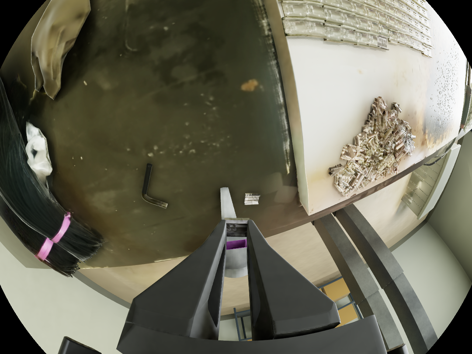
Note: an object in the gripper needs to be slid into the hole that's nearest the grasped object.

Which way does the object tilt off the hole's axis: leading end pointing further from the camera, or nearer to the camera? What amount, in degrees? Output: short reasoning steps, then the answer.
If it were straight, the object would be seen about 38° from end-on
It's seen about 44° from end-on
Its rear end leans 44 - 38 = 6° further from the camera, so its leading end points nearer to the camera
So: Nearer, 6 deg
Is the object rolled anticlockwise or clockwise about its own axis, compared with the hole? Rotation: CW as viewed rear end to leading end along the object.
Clockwise
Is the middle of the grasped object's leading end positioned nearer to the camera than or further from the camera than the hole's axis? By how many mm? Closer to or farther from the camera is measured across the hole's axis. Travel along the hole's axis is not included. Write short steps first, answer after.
Leading end at [236, 235], hole at [233, 244]
Gap along the axis ≈ 11.9 mm
Pushed straight in, it lands at [237, 245]
Its miss has a component of 1.1 px nearer to the camera
Scale that way ≈ 1.16 px/mm
Offset = 1.1 / 1.16 = 0.9 mm
So: Nearer, 0.9 mm
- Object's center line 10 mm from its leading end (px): [236, 223]
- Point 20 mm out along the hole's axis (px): [232, 226]
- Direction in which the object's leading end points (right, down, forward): [0.01, 0.89, 0.45]
